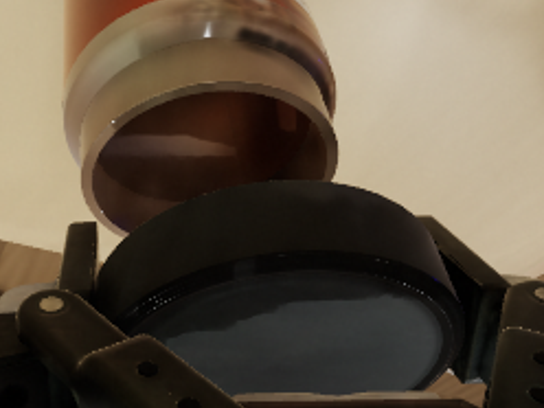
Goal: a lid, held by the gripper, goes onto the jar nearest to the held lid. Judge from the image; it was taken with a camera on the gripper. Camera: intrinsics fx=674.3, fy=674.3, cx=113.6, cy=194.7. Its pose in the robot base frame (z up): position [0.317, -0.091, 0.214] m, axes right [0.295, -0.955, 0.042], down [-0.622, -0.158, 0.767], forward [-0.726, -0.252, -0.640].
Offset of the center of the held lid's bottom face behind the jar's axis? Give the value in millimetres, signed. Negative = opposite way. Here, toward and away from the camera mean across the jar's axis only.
-1.0
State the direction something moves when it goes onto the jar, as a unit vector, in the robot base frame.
[0.00, 0.00, -1.00]
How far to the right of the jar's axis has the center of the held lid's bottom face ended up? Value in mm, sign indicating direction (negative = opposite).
+6.7
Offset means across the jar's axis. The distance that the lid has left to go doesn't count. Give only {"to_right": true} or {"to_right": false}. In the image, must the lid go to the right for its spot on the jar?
{"to_right": false}
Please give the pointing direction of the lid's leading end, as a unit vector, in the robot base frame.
[-0.06, -0.04, -1.00]
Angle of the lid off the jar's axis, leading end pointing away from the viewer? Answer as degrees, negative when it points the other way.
+4
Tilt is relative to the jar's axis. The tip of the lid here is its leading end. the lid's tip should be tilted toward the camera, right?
yes
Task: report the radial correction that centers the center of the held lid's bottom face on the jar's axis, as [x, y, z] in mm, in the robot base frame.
[-4.4, 5.2, 0.0]
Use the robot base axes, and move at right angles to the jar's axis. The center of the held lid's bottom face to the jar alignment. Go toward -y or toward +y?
+y
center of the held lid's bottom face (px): [260, 297]
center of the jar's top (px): [208, 179]
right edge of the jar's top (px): [340, 154]
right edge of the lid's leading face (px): [436, 270]
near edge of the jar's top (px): [188, 85]
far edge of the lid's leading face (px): [273, 377]
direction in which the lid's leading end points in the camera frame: [-0.02, -0.72, 0.69]
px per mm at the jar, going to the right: 3.9
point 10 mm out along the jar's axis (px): [214, 210]
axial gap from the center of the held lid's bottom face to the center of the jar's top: 37.0 mm
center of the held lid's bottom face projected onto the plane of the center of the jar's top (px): [234, 172]
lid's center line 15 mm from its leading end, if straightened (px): [273, 360]
